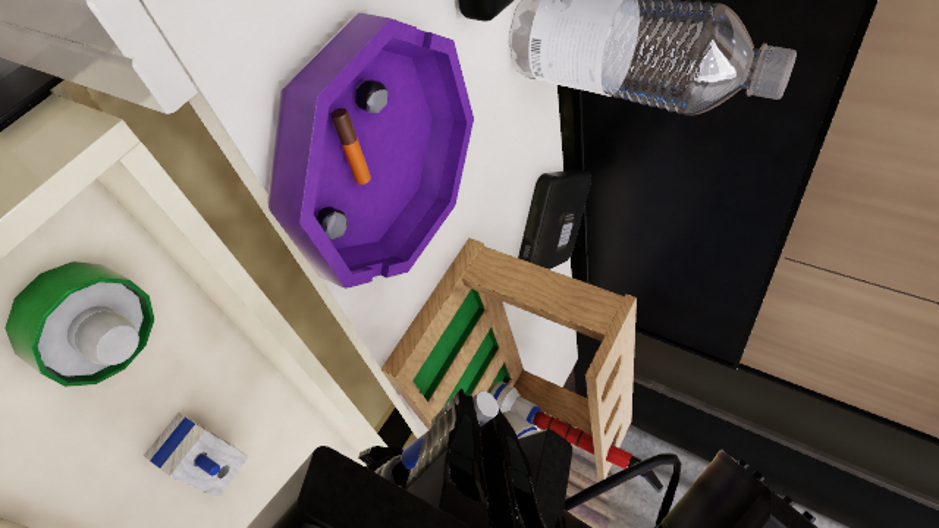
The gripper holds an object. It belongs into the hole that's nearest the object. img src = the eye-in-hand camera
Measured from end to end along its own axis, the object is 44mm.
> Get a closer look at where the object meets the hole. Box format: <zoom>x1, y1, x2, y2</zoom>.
<zoom>320, 378, 470, 528</zoom>
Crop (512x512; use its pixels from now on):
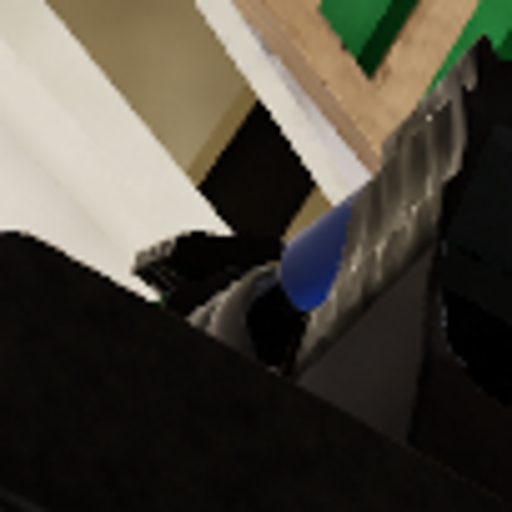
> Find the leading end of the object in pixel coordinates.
(310, 278)
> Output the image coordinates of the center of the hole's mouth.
(294, 323)
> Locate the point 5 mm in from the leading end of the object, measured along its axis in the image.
(337, 258)
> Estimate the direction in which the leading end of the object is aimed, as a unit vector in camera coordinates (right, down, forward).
[-0.60, 0.58, 0.56]
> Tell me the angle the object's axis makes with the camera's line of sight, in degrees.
40.1
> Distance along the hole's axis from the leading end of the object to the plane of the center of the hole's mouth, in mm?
10.0 mm
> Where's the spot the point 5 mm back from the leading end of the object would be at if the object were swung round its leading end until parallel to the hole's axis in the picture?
(329, 265)
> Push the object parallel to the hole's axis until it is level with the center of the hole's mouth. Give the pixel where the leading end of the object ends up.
(275, 302)
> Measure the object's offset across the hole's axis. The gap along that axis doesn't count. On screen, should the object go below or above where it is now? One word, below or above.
below
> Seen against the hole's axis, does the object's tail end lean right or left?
Right
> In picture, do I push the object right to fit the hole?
Yes
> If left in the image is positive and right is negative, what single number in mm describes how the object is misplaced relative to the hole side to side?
+2.3 mm
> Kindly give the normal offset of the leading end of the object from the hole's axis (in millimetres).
3.0
